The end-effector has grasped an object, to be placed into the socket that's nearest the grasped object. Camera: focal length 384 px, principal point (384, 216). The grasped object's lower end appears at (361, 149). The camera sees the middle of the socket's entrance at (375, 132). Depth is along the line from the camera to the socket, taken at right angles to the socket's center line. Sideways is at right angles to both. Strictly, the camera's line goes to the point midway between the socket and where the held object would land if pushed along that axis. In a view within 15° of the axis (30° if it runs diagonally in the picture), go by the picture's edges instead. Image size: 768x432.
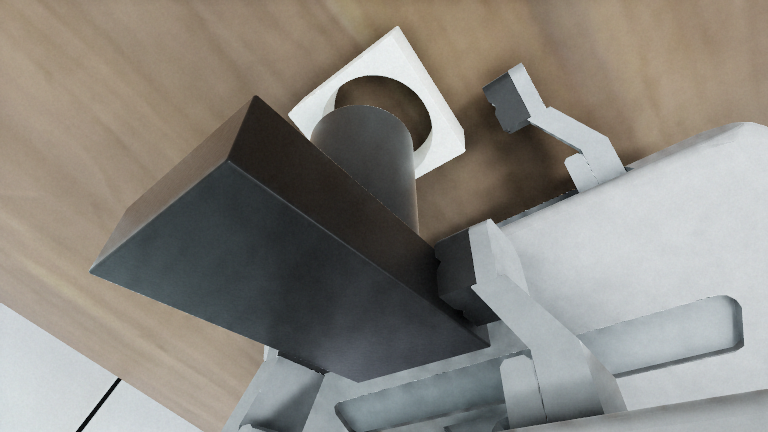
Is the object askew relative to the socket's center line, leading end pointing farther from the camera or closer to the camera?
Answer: Closer

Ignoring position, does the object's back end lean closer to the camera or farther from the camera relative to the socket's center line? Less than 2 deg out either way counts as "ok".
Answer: Farther

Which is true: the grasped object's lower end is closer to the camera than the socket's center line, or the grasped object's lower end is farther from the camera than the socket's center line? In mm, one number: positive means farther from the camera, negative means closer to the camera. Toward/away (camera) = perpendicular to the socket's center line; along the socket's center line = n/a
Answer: 3.6

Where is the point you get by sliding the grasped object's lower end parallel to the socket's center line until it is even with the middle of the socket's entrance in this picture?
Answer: (366, 138)

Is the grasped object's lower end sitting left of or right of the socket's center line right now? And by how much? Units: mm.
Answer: Left, 2.4 mm

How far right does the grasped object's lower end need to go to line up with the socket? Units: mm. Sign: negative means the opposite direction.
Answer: 2.4

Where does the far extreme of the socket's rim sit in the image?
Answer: (356, 177)

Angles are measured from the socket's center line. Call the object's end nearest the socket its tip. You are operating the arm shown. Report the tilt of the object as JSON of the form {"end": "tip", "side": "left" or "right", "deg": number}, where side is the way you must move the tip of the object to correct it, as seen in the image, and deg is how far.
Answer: {"end": "tip", "side": "right", "deg": 12.3}

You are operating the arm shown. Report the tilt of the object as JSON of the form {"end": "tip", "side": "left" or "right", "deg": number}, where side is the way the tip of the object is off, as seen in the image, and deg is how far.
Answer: {"end": "tip", "side": "left", "deg": 12.3}

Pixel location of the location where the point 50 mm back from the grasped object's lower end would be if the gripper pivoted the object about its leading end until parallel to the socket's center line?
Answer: (323, 235)

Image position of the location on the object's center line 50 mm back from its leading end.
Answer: (353, 268)

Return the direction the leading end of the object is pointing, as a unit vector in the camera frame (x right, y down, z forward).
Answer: [0.01, -0.75, 0.66]

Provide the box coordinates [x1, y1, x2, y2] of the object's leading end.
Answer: [310, 103, 413, 186]

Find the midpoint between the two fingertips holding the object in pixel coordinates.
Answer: (384, 276)
